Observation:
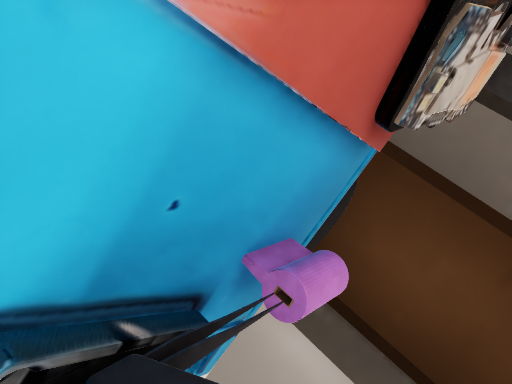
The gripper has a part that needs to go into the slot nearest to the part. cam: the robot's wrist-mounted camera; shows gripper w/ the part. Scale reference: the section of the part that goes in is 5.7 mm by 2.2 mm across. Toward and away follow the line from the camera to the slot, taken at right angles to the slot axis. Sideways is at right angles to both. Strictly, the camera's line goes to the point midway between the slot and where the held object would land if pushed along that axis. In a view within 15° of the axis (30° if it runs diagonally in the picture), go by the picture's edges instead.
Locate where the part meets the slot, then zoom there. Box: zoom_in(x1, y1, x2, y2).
zoom_in(210, 240, 310, 340)
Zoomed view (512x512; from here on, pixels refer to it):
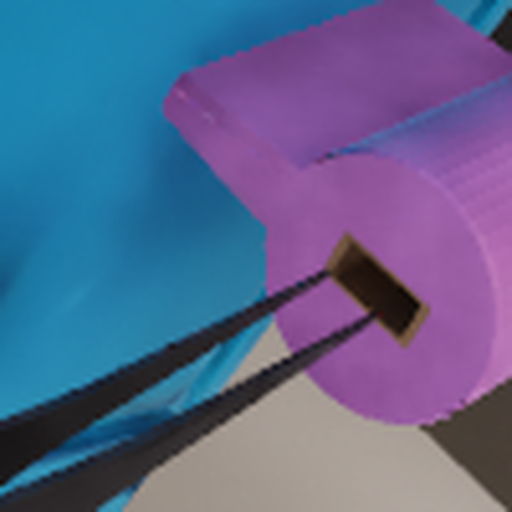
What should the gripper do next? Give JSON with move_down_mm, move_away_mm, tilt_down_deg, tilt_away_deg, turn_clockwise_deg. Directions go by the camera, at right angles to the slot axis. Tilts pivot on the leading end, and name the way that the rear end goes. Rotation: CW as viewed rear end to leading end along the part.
{"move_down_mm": 0.5, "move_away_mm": 0.5, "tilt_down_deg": -1, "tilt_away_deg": -4, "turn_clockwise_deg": 6}
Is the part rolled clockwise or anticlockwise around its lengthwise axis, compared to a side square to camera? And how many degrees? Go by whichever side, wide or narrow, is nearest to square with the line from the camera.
Anticlockwise, 30 deg
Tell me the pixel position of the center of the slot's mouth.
[375, 289]
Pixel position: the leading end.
[353, 293]
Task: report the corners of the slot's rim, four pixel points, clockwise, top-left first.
[351, 239], [422, 305], [400, 339], [330, 274]
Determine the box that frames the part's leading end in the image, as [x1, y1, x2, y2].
[323, 266, 384, 319]
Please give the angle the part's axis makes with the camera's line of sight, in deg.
42 deg
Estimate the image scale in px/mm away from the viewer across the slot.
11.2
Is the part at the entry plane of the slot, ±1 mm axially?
No
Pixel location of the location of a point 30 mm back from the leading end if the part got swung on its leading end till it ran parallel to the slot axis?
[77, 440]
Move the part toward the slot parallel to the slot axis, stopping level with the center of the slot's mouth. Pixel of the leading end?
[377, 280]
